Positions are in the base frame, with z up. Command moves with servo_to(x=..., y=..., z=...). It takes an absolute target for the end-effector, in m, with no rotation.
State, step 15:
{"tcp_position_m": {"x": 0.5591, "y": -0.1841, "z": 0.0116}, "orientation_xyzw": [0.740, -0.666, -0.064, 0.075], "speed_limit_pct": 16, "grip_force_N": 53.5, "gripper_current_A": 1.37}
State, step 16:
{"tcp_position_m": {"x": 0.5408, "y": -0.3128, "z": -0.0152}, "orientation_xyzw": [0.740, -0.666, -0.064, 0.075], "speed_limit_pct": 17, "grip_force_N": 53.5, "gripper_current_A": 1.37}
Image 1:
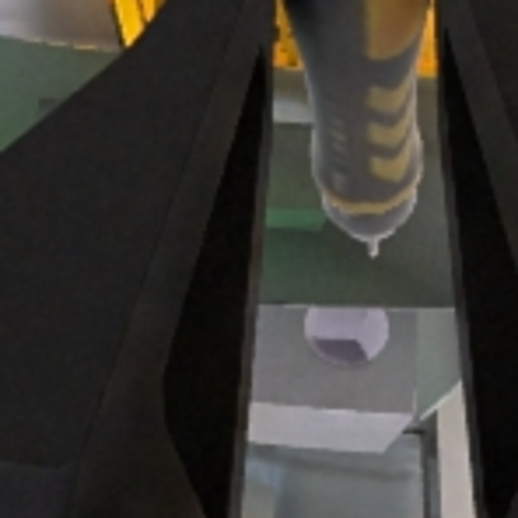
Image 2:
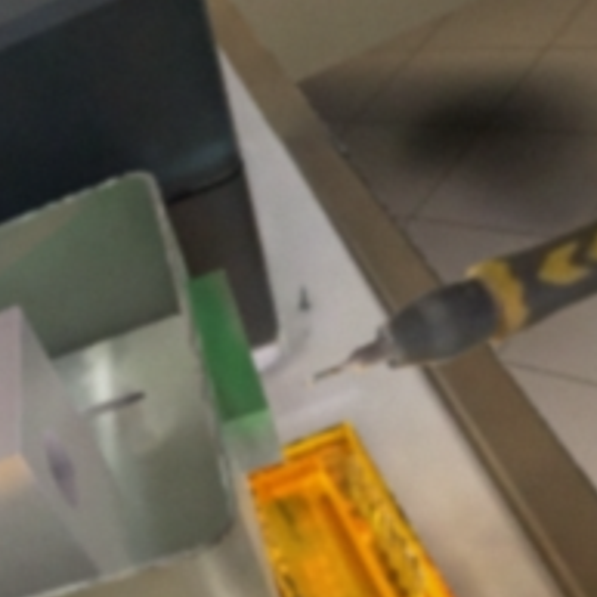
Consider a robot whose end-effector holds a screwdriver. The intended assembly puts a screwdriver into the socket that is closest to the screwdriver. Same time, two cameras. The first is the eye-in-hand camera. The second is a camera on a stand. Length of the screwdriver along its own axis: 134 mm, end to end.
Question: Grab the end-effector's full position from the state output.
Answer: {"x": 0.5408, "y": -0.3128, "z": -0.0152}

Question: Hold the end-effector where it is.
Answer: servo_to(x=0.5408, y=-0.3128, z=-0.0152)

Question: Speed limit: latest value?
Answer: 17%
